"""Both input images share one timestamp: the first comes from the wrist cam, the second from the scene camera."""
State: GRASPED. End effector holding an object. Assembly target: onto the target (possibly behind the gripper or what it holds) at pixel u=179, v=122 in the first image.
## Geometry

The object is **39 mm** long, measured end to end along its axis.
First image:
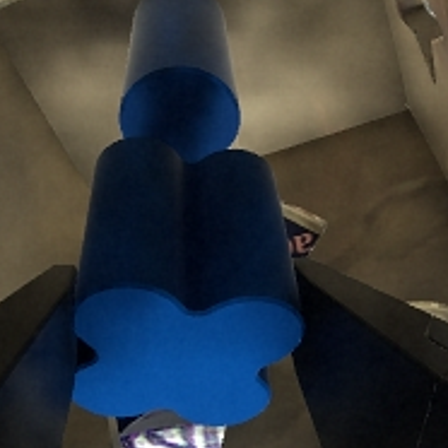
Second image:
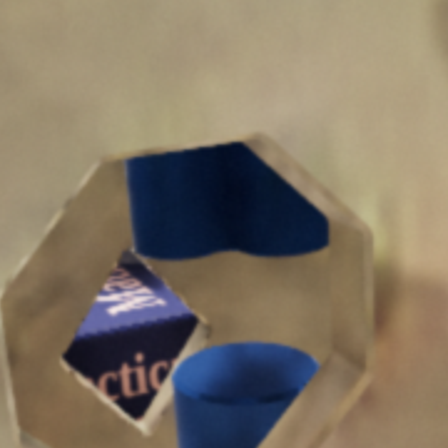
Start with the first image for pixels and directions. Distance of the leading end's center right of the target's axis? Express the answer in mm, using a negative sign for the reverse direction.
0
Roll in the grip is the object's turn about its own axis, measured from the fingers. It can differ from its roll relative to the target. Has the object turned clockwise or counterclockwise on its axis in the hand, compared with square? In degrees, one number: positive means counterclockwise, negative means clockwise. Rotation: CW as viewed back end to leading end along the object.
-8
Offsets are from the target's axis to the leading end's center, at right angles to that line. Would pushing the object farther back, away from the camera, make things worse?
Yes
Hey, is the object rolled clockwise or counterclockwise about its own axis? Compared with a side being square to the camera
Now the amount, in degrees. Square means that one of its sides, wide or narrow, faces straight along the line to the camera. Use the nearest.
Clockwise, 10°
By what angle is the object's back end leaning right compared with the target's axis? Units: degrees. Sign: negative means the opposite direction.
1
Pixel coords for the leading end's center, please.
(178, 213)
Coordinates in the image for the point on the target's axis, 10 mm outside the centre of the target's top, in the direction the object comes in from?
(179, 146)
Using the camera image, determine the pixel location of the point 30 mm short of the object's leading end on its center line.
(178, 324)
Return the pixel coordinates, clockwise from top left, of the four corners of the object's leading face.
(99, 129), (284, 153), (242, 283), (84, 264)
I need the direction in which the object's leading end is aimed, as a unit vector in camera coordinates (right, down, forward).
[0.09, -0.58, 0.81]
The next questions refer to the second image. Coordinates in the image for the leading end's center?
(238, 230)
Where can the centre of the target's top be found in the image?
(245, 367)
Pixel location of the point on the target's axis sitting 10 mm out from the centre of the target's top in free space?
(242, 319)
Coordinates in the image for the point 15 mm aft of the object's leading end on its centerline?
(233, 153)
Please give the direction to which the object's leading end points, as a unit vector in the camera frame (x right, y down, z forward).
[0.11, 0.94, 0.33]
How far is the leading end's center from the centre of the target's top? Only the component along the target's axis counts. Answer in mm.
26 mm
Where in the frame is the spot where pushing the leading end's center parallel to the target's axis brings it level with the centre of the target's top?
(245, 356)
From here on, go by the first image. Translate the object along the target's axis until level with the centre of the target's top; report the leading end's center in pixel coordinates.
(178, 143)
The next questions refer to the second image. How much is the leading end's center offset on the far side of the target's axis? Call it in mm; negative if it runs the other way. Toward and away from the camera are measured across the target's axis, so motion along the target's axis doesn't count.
6
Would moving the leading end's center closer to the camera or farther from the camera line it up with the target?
Closer
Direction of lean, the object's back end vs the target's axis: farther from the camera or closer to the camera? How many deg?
Closer, 1°
